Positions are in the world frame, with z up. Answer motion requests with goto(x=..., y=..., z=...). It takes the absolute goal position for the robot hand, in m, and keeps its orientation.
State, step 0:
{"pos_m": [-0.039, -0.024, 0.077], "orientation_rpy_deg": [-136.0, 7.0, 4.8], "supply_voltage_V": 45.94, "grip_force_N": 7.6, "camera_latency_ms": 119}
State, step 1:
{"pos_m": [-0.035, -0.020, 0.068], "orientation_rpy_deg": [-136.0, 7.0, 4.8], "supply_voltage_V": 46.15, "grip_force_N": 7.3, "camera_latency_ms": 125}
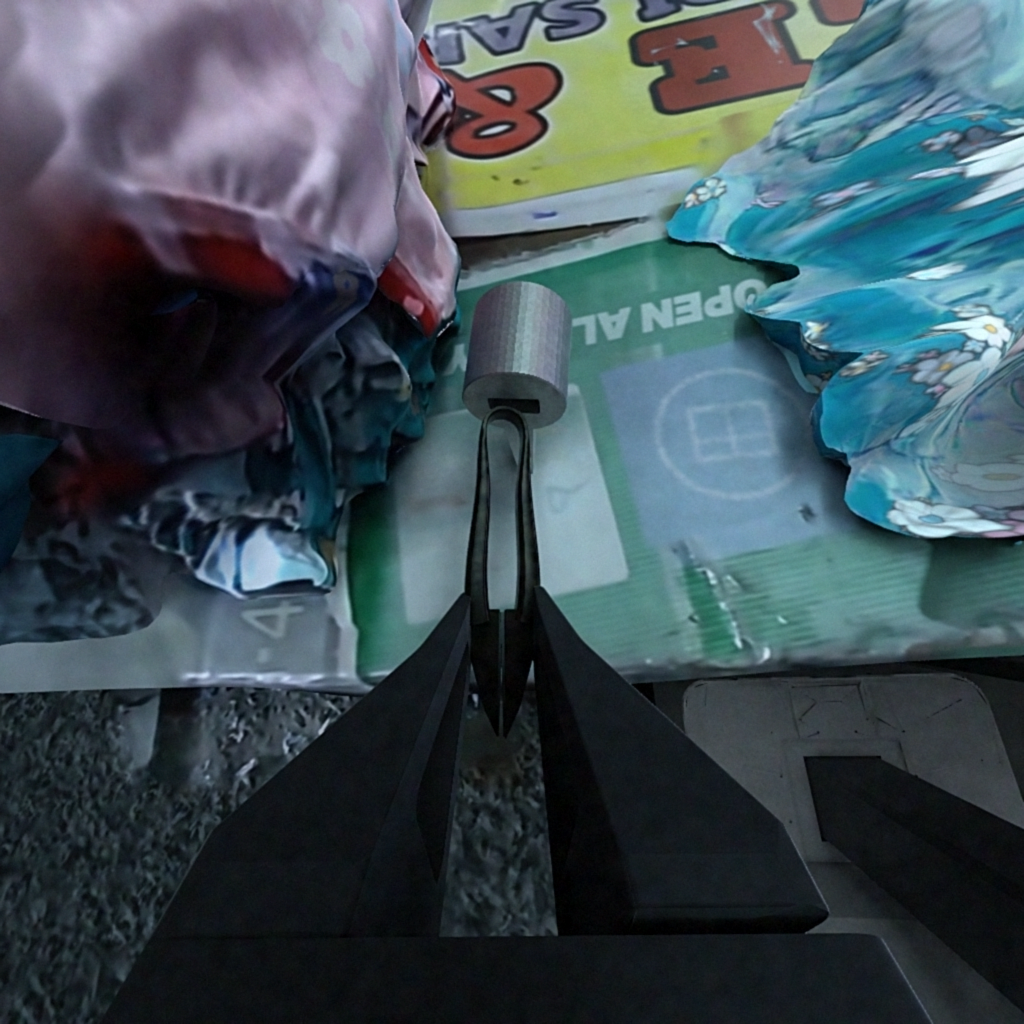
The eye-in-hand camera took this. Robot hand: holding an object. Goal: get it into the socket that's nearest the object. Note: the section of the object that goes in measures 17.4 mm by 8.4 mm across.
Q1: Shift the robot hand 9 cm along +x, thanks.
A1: goto(x=0.055, y=-0.020, z=0.068)
